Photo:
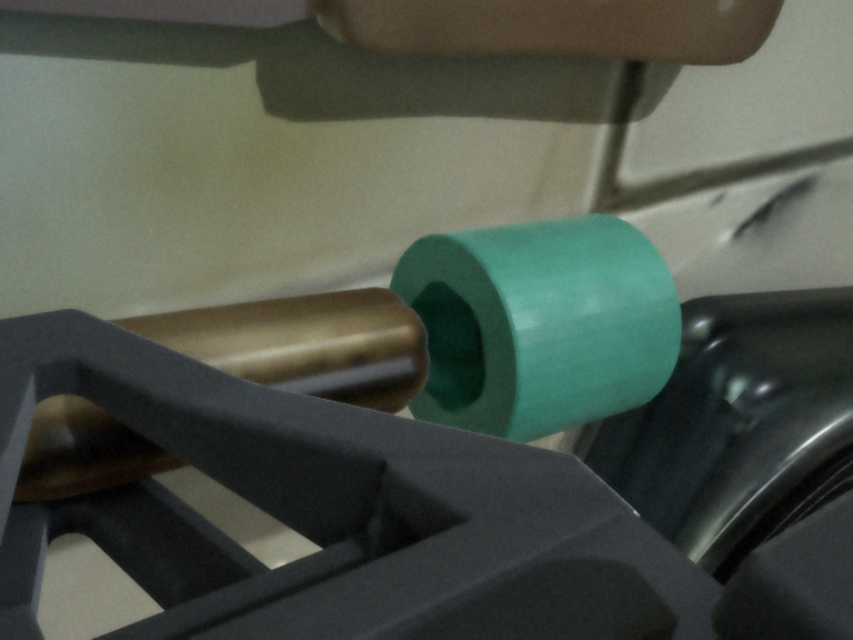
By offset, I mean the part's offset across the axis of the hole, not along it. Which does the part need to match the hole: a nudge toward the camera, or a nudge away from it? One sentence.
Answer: It needs a nudge away from the camera.

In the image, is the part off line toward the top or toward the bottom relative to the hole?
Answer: Toward the top

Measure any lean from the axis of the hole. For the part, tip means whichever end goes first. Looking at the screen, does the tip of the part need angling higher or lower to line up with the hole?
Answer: Higher

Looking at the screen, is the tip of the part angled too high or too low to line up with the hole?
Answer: Too low

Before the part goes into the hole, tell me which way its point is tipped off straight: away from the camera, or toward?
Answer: Toward

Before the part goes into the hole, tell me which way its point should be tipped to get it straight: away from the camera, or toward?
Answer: Away

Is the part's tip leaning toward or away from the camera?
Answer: It's leaning toward the camera.
